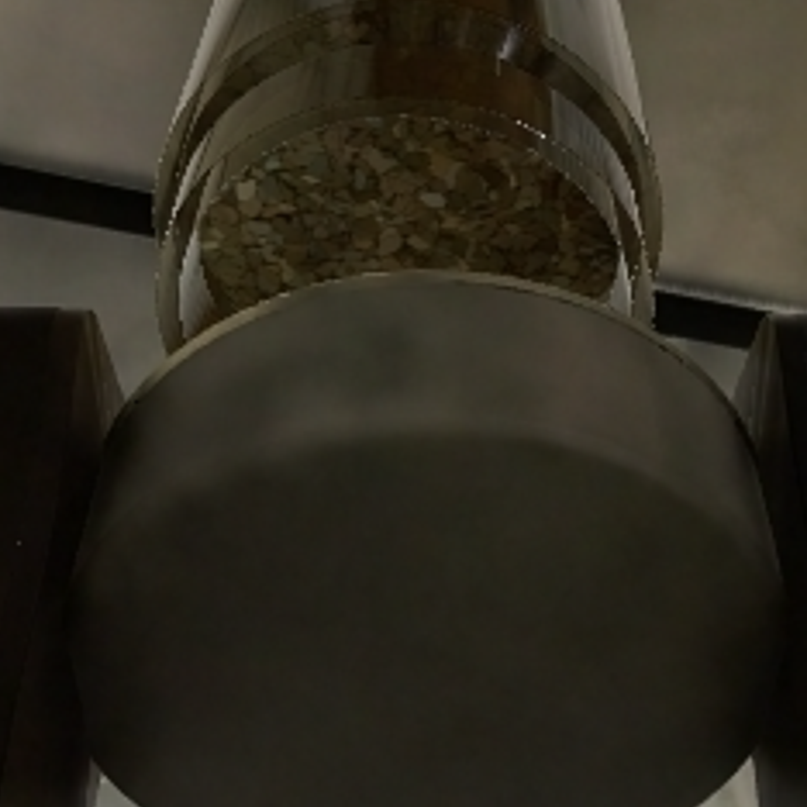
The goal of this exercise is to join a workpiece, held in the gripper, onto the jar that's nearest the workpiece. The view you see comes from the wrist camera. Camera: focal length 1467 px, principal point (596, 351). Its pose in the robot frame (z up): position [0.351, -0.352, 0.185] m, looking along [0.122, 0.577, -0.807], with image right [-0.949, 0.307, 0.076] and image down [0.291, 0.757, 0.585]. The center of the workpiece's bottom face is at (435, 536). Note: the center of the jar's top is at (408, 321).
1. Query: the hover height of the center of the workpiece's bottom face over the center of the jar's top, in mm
22 mm
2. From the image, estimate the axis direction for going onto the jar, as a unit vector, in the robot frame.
[0.00, 0.00, -1.00]
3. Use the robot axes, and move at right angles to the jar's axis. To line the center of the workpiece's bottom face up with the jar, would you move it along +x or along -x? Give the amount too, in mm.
+x, 1 mm
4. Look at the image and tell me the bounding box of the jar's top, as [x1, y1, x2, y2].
[157, 95, 655, 506]
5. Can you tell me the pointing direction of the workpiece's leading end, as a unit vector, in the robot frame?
[-0.01, -0.05, -1.00]
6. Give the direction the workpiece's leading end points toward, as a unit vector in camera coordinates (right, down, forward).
[-0.08, -0.62, 0.78]
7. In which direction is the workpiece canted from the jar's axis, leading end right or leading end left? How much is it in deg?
Left, 1°
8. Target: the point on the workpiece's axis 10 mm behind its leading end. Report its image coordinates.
(434, 651)
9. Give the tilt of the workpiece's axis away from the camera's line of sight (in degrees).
46°
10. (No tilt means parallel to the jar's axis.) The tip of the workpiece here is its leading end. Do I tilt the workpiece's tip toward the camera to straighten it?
No.
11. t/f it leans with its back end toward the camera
false
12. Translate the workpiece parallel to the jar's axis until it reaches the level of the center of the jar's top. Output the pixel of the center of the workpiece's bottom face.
(438, 346)
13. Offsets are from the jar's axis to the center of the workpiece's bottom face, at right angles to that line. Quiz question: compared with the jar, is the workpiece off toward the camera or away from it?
Away from it
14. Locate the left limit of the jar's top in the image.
(153, 312)
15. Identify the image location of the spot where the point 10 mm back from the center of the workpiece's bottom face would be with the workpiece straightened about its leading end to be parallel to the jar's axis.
(433, 646)
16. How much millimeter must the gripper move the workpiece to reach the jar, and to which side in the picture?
2 mm to the left
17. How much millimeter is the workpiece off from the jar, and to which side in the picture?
2 mm to the right
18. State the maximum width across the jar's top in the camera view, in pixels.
499 px
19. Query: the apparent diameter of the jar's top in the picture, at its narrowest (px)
406 px
